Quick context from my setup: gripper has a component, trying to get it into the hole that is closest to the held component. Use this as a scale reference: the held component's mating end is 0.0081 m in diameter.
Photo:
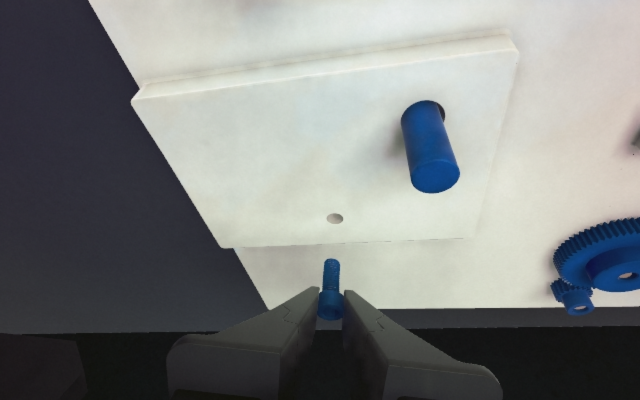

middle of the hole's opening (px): (334, 219)
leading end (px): (332, 263)
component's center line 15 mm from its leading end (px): (331, 288)
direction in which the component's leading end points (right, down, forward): [0.06, -0.63, 0.78]
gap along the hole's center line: 28 mm
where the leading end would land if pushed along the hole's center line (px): (334, 221)

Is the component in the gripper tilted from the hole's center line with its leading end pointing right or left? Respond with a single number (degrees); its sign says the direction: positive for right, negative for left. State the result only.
-0.9

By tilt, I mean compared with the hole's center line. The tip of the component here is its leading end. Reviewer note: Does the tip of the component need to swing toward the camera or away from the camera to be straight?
The tip needs to swing 7.6° toward the camera.

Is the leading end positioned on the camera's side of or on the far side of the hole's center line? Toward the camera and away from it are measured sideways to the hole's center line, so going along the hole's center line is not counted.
far side

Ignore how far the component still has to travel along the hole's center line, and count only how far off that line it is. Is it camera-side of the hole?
No.
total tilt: 7.7 degrees
